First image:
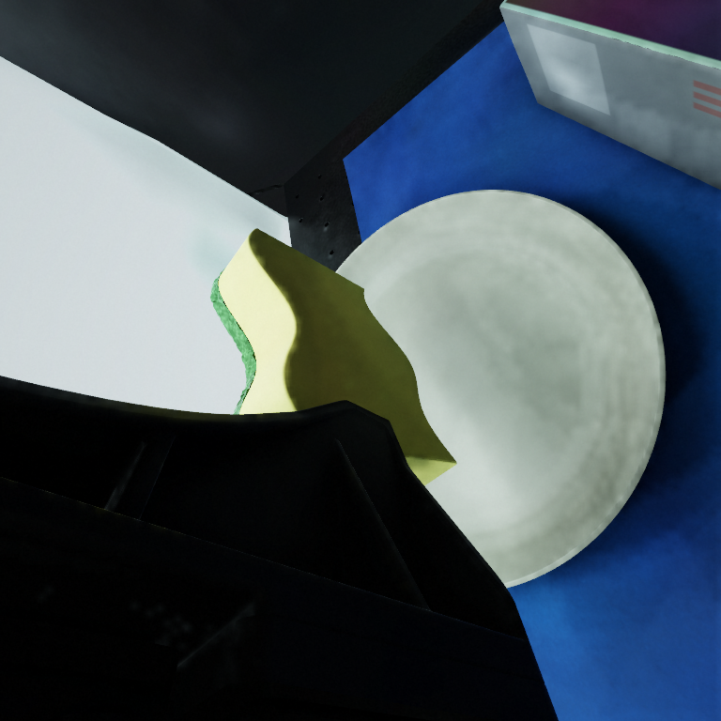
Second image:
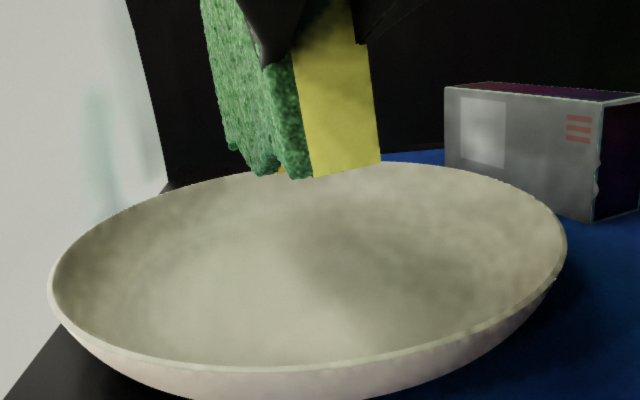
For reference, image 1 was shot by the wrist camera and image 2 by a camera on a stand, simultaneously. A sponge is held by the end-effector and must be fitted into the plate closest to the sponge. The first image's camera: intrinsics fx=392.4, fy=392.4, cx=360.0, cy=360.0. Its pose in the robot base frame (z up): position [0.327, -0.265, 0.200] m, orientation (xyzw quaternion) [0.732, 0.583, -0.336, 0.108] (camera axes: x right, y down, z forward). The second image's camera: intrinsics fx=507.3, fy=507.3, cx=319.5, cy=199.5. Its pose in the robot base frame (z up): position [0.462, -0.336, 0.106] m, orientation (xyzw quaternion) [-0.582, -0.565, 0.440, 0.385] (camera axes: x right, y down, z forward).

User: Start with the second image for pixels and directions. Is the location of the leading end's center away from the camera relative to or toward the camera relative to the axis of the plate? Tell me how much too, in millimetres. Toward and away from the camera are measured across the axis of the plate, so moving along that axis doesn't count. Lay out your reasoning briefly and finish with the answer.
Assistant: The second image: leading end at (291, 169), plate at (305, 222)
The first image: leading end at (388, 381), plate at (419, 372)
Let g be the gap along the axis, d the offset away from the second image's camera, and s the offset to the right in the second image
s ≈ -3.6 mm
In the second image it looks 20.9 mm out along the axis: 0.93 g + 0.36 d = 20.9
In the first image it looks 9.4 mm across the axis (down is positive): -0.75 d - 0.67 s = 9.4
Solving: g = 26.1 mm, d = -9.3 mm
Answer: 9.3 mm toward
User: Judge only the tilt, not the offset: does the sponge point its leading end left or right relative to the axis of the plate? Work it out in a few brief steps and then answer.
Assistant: Leading end at (291, 169)
30 mm back along its center line: (277, 92)
If it were straight, that would be at (284, 91)
The difference has a component of 7.3 px left
At about 2.69 px/mm, that's 7.3 / 2.69 = 2.7 mm
Its tail end leans asin(2.7 / 30) = 5° that way, so its leading end points right
Answer: right
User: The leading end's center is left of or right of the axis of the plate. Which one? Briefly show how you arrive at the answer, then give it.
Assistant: Leading end at (291, 169), plate at (305, 222)
Gap along the axis ≈ 25.9 mm
Pushed straight in, it lands at (297, 231)
Its miss has a component of 8.8 px left
Scale that way ≈ 2.42 px/mm
Offset = 8.8 / 2.42 = 3.6 mm
Answer: left
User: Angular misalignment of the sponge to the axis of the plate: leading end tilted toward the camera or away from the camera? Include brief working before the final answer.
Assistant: If it were straight, the sponge would be seen about 75° from end-on
It's seen about 79° from end-on
Its tail end leans 79 - 75 = 4° away from the camera, so its leading end points toward the camera
Answer: toward
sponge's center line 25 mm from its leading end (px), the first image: (349, 367)
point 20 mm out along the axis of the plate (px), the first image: (398, 363)
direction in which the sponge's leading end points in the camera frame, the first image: [0.69, 0.26, 0.67]
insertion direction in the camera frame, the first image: [0.62, 0.23, 0.75]
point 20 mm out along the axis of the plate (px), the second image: (301, 177)
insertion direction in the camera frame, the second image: [0.08, 0.95, 0.32]
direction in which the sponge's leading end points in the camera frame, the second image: [0.17, 0.95, 0.25]
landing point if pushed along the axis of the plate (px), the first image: (417, 391)
